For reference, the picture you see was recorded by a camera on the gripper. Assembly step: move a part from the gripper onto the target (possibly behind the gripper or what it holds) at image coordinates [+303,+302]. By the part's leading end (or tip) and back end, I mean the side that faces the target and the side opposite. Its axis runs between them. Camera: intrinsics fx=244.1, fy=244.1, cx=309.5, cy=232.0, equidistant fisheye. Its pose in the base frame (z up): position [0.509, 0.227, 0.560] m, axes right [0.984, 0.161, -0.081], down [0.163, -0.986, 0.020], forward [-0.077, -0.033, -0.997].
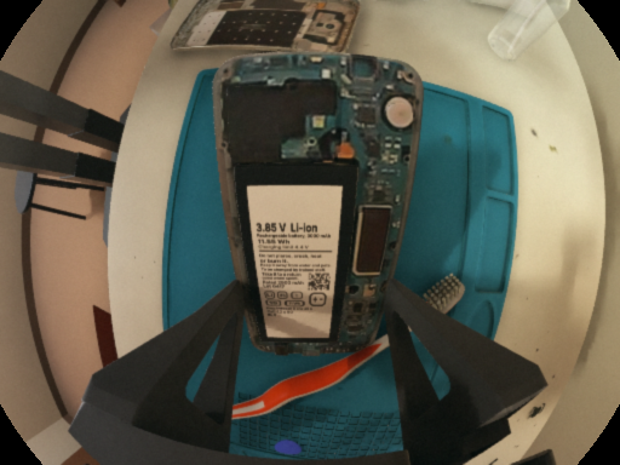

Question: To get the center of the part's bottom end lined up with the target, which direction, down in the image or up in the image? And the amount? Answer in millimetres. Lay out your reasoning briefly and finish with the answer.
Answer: Leading end at (316, 249), target at (303, 302)
Gap along the axis ≈ 37.0 mm
Pushed straight on, it lands at (319, 243)
Its miss has a component of 59.9 px up in the image
Scale that way ≈ 1.76 px/mm
Offset = 59.9 / 1.76 = 34.0 mm
Final answer: 34.0 mm down

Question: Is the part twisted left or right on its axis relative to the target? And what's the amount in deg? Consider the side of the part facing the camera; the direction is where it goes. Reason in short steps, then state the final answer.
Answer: Across its leading end, its midline runs from (231, 248) to (398, 249)
Matched to the target, that would run from (230, 240) to (396, 256)
So it's rolled about 6° left
Final answer: 6 deg left

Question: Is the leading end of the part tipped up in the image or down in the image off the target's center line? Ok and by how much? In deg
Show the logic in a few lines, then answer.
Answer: Leading end at (316, 249)
10 mm back along its center line: (316, 264)
If it were straight, that would be at (314, 251)
The difference has a component of 12.9 px down in the image
At about 2.75 px/mm, that's 12.9 / 2.75 = 4.7 mm
Its back end leans asin(4.7 / 10) = 28° that way, so its leading end points up in the image
Final answer: 28 deg up

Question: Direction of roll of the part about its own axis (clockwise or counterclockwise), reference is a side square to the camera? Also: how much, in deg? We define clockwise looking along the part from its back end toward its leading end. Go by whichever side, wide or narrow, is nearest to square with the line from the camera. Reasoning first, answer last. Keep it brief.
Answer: Across its leading end, its midline runs from (231, 248) to (398, 249)
Square to the camera, that would run from (232, 253) to (399, 244)
So it's rolled about 4° clockwise
Final answer: 4 deg clockwise

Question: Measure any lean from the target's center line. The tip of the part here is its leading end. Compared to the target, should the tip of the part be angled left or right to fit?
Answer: Right.

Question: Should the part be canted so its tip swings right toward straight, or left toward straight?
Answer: Right

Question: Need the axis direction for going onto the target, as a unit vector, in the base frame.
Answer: [0.00, 0.00, -1.00]

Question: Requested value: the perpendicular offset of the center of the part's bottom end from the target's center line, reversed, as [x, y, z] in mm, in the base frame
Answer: [-3.7, -35.2, 0.0]

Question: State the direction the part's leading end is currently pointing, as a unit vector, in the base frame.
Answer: [-0.15, 0.45, -0.88]

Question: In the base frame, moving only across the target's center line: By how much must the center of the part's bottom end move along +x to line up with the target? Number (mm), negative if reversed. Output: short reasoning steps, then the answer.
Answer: Move right ≈ -9.3 mm, along [0.99, 0.16, 0.00]
Move down in the image ≈ 34.1 mm, along [0.16, -0.99, 0.00]
x: -9.3 × 0.99 + 34.1 × 0.16 = -3.8 mm
Final answer: -3.8
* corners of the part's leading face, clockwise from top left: (213, 60), (423, 65), (370, 348), (254, 349)
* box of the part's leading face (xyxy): [213, 60, 423, 349]
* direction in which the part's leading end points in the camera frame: [-0.01, -0.48, 0.87]
